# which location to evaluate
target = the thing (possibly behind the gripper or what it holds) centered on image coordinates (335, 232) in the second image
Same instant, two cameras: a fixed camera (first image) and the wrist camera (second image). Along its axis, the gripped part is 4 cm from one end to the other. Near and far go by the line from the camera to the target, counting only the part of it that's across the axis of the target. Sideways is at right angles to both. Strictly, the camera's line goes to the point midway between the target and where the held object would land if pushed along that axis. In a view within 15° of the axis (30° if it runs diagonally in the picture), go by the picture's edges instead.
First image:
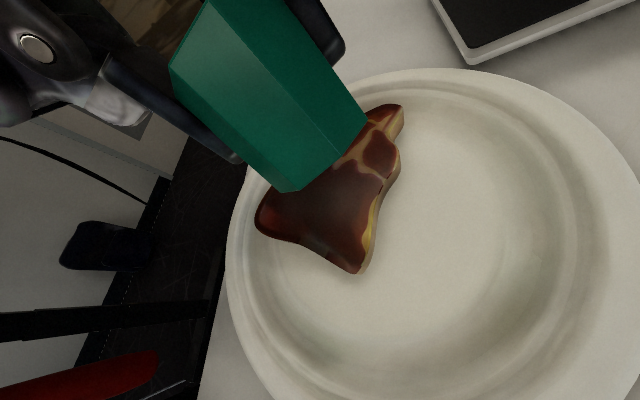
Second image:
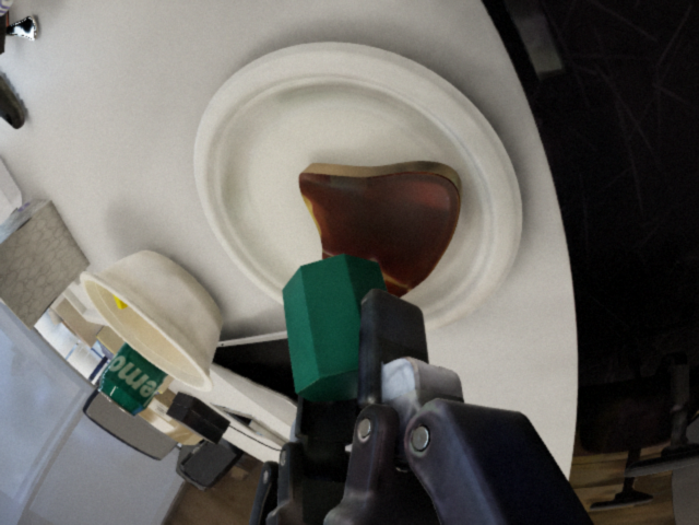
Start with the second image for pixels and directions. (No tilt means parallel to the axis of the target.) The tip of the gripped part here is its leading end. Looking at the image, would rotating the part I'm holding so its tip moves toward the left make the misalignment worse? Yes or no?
Yes

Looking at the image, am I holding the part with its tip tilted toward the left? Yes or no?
Yes

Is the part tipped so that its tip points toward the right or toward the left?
Its tip points toward the left.

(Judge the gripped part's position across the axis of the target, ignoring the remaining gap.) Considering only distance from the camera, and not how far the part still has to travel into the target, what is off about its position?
It is too far from the camera

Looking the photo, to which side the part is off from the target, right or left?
Right

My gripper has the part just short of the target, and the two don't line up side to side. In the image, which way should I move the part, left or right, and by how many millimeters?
Left, 9.8 mm

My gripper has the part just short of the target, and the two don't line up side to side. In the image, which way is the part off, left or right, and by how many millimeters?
Right, 9.8 mm
